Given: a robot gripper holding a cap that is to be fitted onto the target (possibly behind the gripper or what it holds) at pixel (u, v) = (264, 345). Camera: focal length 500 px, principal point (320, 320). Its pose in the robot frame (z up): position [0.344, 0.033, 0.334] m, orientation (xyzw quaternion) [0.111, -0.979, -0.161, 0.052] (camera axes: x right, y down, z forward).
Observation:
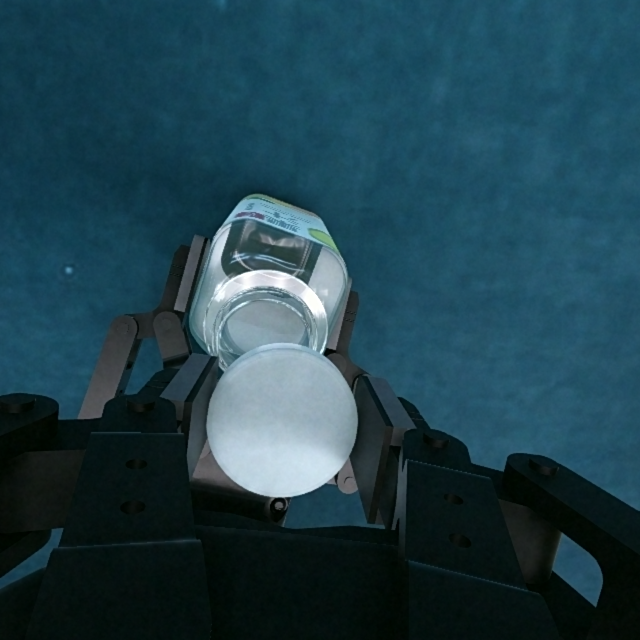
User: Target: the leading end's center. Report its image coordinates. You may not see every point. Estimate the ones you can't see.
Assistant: (282, 413)

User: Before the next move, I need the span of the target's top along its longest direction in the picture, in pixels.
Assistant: 99 px

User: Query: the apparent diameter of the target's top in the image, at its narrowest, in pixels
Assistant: 90 px

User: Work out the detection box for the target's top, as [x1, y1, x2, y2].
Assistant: [214, 297, 313, 389]

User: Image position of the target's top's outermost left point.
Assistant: (214, 342)

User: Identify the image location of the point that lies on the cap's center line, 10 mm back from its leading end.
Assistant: (283, 422)

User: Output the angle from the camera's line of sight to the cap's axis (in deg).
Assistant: 14°

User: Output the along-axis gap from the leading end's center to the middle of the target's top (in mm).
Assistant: 31.8 mm

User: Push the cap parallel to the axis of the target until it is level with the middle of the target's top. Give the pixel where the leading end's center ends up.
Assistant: (282, 365)

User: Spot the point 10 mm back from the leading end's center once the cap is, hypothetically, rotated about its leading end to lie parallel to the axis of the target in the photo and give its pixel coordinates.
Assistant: (282, 432)

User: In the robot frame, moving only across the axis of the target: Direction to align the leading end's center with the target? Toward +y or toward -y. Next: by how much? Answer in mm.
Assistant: -y, 6.0 mm

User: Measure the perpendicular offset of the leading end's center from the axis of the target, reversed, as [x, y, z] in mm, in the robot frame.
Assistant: [7.4, -6.0, 0.0]

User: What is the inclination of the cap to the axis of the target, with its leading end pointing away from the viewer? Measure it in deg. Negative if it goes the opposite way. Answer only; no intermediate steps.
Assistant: 16

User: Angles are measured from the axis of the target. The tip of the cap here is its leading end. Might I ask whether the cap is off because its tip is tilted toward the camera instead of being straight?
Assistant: No

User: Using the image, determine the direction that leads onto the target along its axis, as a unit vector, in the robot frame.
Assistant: [0.00, 0.00, -1.00]

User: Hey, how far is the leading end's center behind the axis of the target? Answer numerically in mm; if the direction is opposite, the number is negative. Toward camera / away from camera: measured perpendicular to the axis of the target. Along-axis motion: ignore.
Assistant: 7.1

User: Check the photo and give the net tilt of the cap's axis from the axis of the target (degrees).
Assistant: 16°
